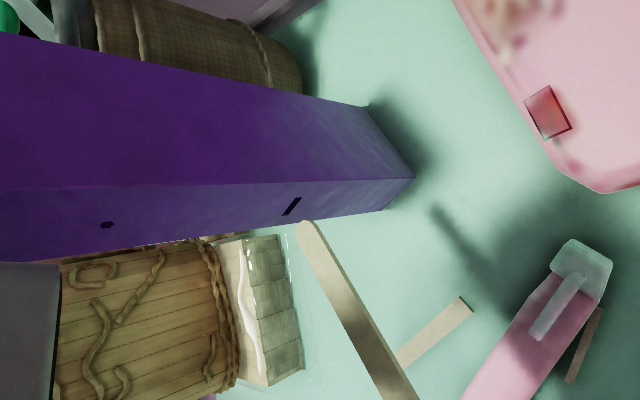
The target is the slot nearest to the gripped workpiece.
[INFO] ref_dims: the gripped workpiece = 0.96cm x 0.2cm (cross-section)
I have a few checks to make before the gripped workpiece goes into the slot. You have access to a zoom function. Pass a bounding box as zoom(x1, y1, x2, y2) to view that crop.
zoom(200, 150, 390, 340)
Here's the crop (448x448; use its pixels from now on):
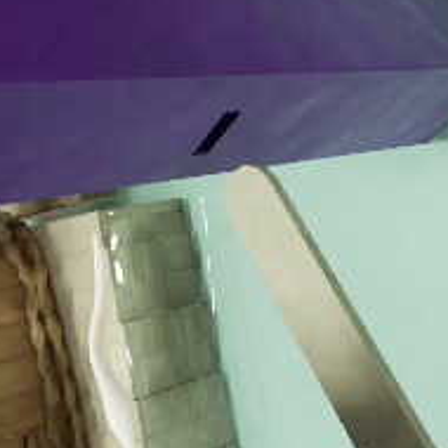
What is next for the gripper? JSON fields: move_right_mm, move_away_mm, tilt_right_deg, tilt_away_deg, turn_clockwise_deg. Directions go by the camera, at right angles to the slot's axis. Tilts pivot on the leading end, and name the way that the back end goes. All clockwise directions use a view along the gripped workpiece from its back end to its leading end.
{"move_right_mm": -0.1, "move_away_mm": 5.0, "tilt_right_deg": -1, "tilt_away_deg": 0, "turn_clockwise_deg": -5}
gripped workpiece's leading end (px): [237, 171]
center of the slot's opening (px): [216, 133]
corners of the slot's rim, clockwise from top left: [225, 112], [241, 111], [207, 153], [191, 155]
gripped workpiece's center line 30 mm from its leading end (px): [344, 359]
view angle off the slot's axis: 65°
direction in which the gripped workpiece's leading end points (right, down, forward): [-0.48, -0.78, 0.40]
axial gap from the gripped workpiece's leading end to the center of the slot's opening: 9 mm
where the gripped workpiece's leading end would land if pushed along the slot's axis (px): [210, 120]
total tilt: 1°
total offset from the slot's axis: 5 mm
